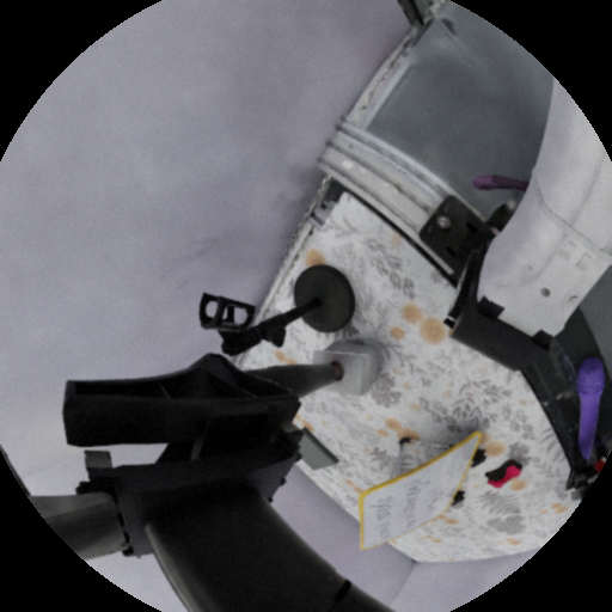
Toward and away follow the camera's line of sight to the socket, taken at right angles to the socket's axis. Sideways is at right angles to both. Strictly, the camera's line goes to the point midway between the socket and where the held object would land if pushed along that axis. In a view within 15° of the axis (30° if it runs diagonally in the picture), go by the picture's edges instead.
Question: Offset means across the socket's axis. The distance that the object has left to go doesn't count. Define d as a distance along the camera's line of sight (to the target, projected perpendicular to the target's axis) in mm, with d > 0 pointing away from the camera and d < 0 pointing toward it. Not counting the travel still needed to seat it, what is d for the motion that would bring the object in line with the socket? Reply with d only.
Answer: -6
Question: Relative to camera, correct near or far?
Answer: Near
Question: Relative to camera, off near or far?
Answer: Far
